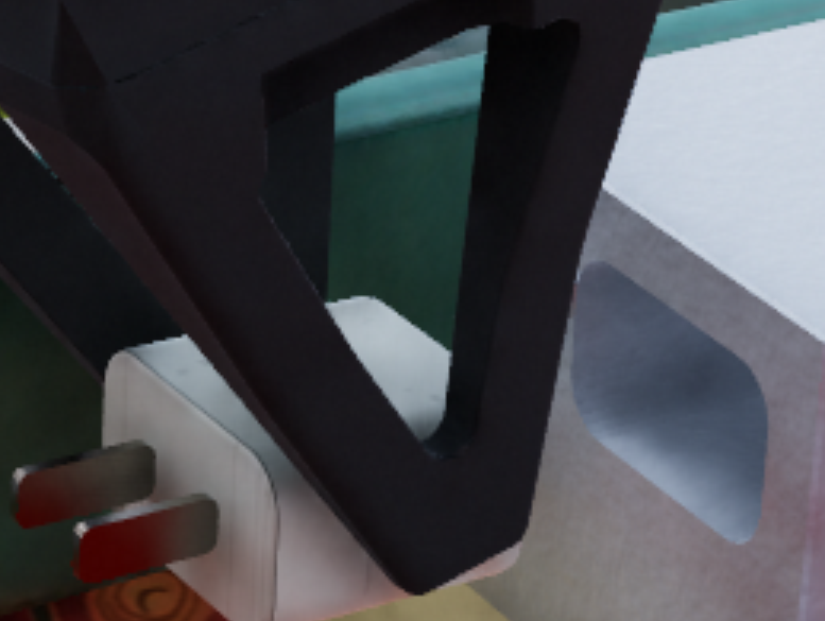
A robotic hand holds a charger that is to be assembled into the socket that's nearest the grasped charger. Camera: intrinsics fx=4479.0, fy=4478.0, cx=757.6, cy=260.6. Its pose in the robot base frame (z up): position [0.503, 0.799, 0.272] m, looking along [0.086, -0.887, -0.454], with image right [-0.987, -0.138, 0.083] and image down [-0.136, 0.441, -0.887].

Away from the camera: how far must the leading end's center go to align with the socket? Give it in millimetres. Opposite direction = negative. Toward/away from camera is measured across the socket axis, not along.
-7.5

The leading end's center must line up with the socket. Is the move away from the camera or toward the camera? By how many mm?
7.5 mm toward

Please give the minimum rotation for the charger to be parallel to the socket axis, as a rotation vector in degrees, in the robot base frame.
[-1, 1, 0]

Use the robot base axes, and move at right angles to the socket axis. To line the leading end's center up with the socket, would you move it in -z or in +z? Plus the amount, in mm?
1.6 mm +z

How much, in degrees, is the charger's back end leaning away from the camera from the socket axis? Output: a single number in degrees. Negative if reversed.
-1

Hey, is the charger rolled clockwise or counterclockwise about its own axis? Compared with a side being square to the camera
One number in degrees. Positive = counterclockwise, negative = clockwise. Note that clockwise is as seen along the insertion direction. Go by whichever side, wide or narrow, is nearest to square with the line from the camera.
-32

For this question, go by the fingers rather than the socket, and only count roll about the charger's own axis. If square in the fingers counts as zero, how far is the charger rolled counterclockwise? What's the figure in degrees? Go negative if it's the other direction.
-8

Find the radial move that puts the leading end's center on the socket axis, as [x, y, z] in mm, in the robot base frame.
[-5.5, 5.7, 1.6]

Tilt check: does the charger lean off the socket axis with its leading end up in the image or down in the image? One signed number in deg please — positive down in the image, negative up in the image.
1
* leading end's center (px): (438,430)
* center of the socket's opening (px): (666,400)
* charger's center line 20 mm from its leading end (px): (273,471)
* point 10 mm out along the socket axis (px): (588,421)
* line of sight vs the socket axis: 58 degrees
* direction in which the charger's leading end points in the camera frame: [0.80, -0.19, 0.57]
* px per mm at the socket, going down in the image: 9.4
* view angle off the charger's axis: 60 degrees
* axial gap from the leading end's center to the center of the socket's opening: 23.4 mm
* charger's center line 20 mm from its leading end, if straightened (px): (272,475)
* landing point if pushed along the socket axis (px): (623,380)
